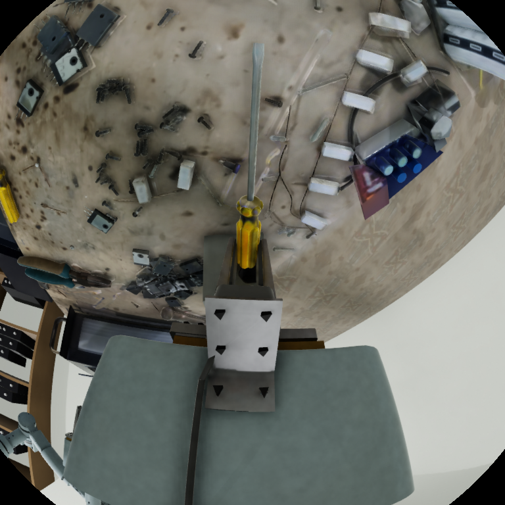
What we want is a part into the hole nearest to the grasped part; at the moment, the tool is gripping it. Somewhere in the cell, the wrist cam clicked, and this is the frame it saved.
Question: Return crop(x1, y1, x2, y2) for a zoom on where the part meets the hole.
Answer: crop(200, 210, 310, 320)
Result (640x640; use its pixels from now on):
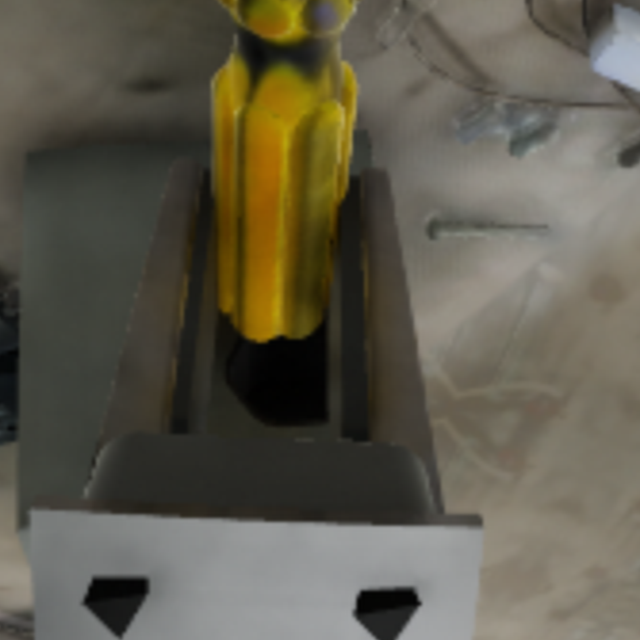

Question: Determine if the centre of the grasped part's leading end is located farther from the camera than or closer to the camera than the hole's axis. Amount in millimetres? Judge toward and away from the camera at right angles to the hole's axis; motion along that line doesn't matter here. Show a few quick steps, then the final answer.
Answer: Leading end at (273, 304), hole at (295, 368)
Gap along the axis ≈ 9.2 mm
Pushed straight in, it lands at (272, 337)
Its miss has a component of 29.8 px farther from the camera
Scale that way ≈ 5.18 px/mm
Offset = 29.8 / 5.18 = 5.8 mm
Answer: 5.8 mm farther

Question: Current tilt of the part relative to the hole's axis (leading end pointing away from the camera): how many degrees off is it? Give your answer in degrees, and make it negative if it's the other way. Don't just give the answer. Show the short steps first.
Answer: Leading end at (273, 304)
50 mm back along its center line: (285, 67)
If it were straight, that would be at (279, 71)
The difference has a component of 4.6 px farther from the camera
At about 5.45 px/mm, that's 4.6 / 5.45 = 0.8 mm
Its tail end leans asin(0.8 / 50) = 1° that way, so its leading end points closer to the camera
Answer: -1

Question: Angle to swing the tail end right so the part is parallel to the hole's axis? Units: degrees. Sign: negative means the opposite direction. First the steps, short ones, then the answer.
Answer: Leading end at (273, 304)
50 mm back along its center line: (285, 67)
If it were straight, that would be at (279, 71)
The difference has a component of 6.1 px right
At about 7.97 px/mm, that's 6.1 / 7.97 = 0.8 mm
Its tail end leans asin(0.8 / 50) = 1° that way, so its leading end points left
Answer: -1
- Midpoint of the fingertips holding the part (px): (277, 248)
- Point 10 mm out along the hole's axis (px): (297, 332)
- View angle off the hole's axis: 33°
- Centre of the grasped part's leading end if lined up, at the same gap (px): (296, 335)
